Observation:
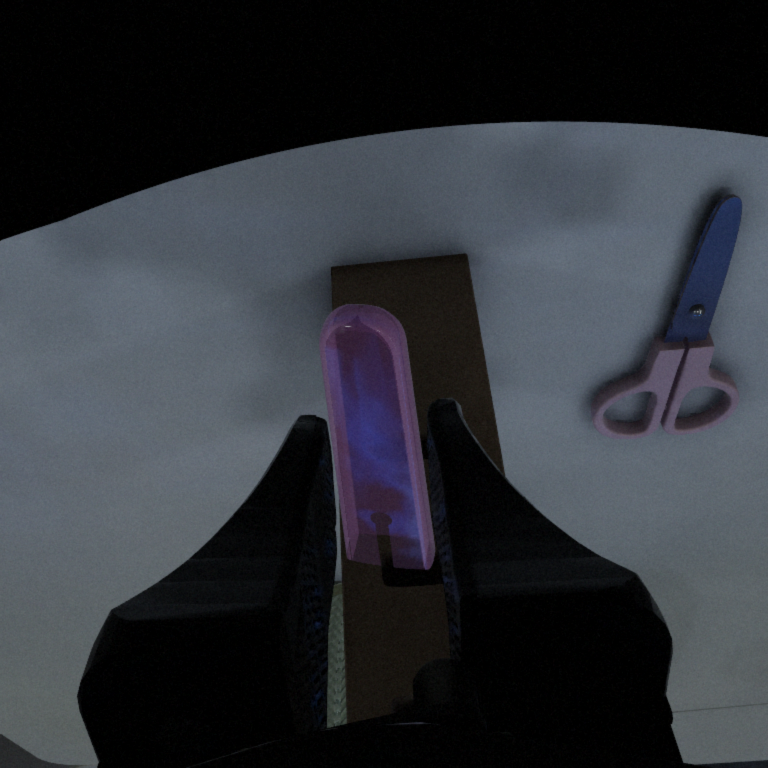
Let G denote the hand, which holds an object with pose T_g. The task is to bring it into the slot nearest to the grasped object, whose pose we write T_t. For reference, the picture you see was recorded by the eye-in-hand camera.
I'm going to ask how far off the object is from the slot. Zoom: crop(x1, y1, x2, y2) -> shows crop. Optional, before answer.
crop(160, 350, 540, 730)
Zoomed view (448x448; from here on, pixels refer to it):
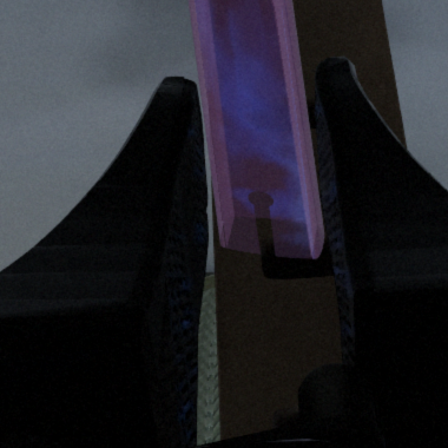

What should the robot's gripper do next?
Swing the object's back end 6° toward the viewer, pivoting on its leading end. Twist it 14° anticlockwise, as seen from its back end. Move the object 8 mm to the right and 3 mm away from the viewer. Then slide it straight in.

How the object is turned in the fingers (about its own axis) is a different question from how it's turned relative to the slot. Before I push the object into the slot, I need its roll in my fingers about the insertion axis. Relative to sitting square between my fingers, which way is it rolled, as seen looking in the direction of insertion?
Clockwise
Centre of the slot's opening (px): [314, 254]
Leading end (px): [272, 237]
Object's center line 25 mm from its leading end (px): [261, 153]
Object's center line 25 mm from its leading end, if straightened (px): [261, 167]
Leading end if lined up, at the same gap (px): [311, 215]
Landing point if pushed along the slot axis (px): [277, 274]
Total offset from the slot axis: 8 mm
